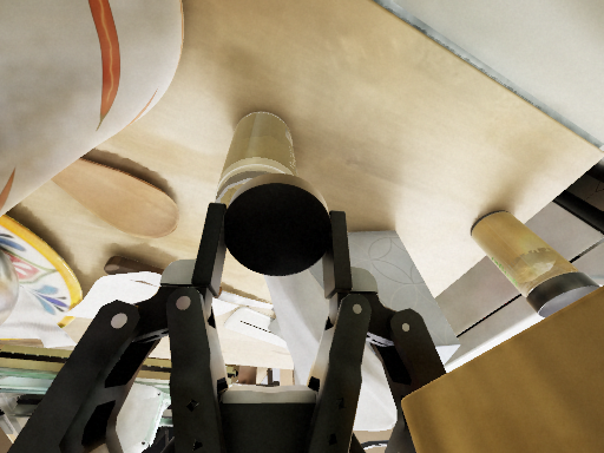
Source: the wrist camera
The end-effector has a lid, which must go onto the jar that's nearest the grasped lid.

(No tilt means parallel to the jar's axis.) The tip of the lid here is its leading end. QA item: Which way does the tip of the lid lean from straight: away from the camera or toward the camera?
The tip leans 10° away from the camera.

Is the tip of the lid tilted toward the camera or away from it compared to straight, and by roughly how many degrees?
Away from the camera, 10°

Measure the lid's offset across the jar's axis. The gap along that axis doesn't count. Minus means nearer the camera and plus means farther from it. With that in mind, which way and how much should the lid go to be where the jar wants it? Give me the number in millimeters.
+2 mm

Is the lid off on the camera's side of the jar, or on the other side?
the camera's side

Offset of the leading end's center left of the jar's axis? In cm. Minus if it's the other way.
-1.1

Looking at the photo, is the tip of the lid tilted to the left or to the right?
To the right.

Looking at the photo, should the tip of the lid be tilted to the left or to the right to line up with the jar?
To the left.

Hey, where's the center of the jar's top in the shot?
(258, 216)

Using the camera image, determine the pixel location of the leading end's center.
(278, 221)

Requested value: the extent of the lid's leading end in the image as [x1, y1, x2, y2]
[227, 172, 328, 261]

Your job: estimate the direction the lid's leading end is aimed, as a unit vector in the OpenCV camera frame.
[-0.04, -0.49, 0.87]

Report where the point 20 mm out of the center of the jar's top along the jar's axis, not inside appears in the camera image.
(255, 242)

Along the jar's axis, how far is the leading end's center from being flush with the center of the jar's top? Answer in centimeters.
0.6 cm
